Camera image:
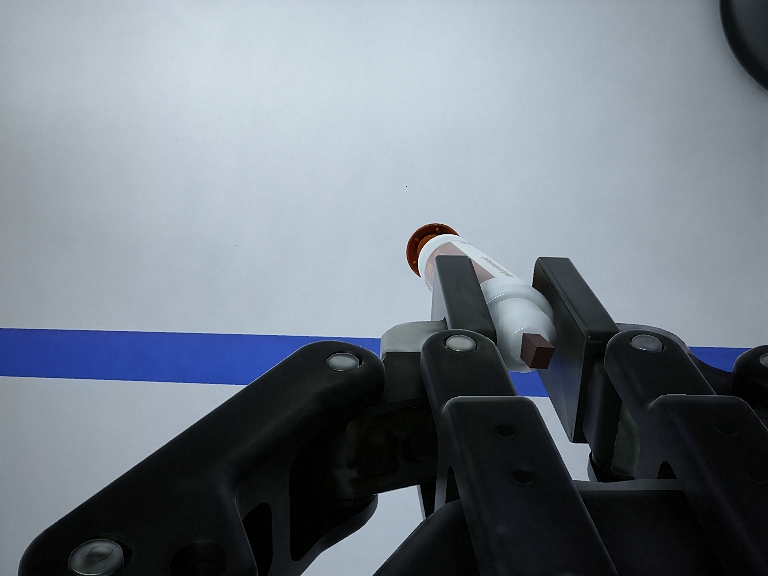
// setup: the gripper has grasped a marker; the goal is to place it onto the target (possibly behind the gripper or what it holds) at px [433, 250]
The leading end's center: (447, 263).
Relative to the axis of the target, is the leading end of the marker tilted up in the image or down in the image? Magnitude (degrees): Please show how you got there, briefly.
Leading end at (447, 263)
50 mm back along its center line: (476, 292)
If it were straight, that would be at (428, 246)
The difference has a component of 45.9 px down in the image
At about 4.17 px/mm, that's 45.9 / 4.17 = 11.0 mm
Its back end leans asin(11.0 / 50) = 13° that way, so its leading end points up in the image
Final answer: 13° up
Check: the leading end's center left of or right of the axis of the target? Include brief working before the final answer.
Leading end at (447, 263), target at (433, 250)
Gap along the axis ≈ 4.3 mm
Pushed straight on, it lands at (448, 264)
Its miss has a component of 14.9 px right
Scale that way ≈ 3.27 px/mm
Offset = 14.9 / 3.27 = 4.6 mm
Final answer: right
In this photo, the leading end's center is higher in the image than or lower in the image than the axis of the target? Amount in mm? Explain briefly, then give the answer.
Leading end at (447, 263), target at (433, 250)
Gap along the axis ≈ 4.3 mm
Pushed straight on, it lands at (448, 264)
Its miss has a component of 14.0 px down in the image
Scale that way ≈ 3.27 px/mm
Offset = 14.0 / 3.27 = 4.3 mm
Final answer: 4.3 mm lower
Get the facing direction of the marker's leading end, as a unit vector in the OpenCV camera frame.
[-0.06, -0.17, 0.98]
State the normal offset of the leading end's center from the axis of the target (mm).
6.3
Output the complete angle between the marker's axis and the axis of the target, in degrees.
18
